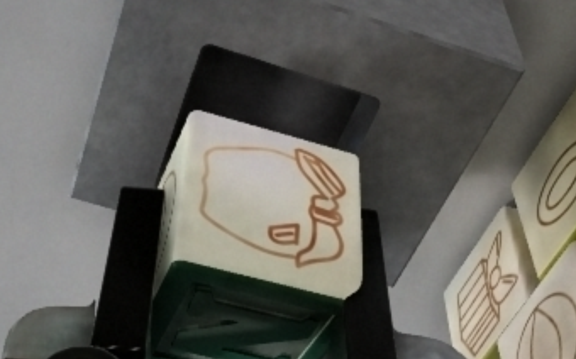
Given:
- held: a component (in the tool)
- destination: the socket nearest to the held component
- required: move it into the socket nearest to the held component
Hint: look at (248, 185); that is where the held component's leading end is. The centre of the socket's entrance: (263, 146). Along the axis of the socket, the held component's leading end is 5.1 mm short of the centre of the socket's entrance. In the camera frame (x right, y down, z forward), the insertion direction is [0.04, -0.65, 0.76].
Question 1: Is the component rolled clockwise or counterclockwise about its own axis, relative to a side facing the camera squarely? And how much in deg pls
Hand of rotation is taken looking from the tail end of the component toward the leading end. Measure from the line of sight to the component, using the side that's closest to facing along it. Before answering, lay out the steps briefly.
Across its leading end, its midline runs from (166, 163) to (326, 206)
Square to the camera, that would run from (163, 180) to (332, 190)
So it's rolled about 17° clockwise
Answer: Clockwise, 17°
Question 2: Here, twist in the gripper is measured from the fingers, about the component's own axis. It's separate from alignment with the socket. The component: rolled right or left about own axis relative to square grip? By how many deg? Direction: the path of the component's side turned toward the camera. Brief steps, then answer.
Across its leading end, its midline runs from (166, 163) to (326, 206)
Square in the fingers, that would run from (163, 176) to (332, 193)
So it's rolled about 14° right
Answer: Right, 14°
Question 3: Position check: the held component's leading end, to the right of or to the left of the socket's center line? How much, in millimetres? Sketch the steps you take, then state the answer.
Leading end at (248, 185), socket at (263, 146)
Gap along the axis ≈ 5.1 mm
Pushed straight in, it lands at (249, 167)
Its miss has a component of 12.6 px left
Scale that way ≈ 5.7 px/mm
Offset = 12.6 / 5.7 = 2.2 mm
Answer: Left, 2.2 mm
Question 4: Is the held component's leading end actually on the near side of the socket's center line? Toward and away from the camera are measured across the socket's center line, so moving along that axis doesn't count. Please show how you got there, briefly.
Leading end at (248, 185), socket at (263, 146)
Gap along the axis ≈ 5.1 mm
Pushed straight in, it lands at (249, 167)
Its miss has a component of 21.7 px to the far side
Scale that way ≈ 4.64 px/mm
Offset = 21.7 / 4.64 = 4.7 mm
Answer: No
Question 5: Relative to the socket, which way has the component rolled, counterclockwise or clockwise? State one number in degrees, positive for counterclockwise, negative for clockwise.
-1
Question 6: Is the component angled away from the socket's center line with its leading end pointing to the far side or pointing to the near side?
Near side
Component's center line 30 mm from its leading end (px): (239, 333)
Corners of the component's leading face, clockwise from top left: (191, 105), (362, 152), (295, 252), (144, 214)
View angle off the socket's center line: 35°
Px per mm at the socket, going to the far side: 4.7
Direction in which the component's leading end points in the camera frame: [0.05, -0.80, 0.60]
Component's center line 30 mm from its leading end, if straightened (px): (240, 307)
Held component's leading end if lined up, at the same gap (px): (262, 164)
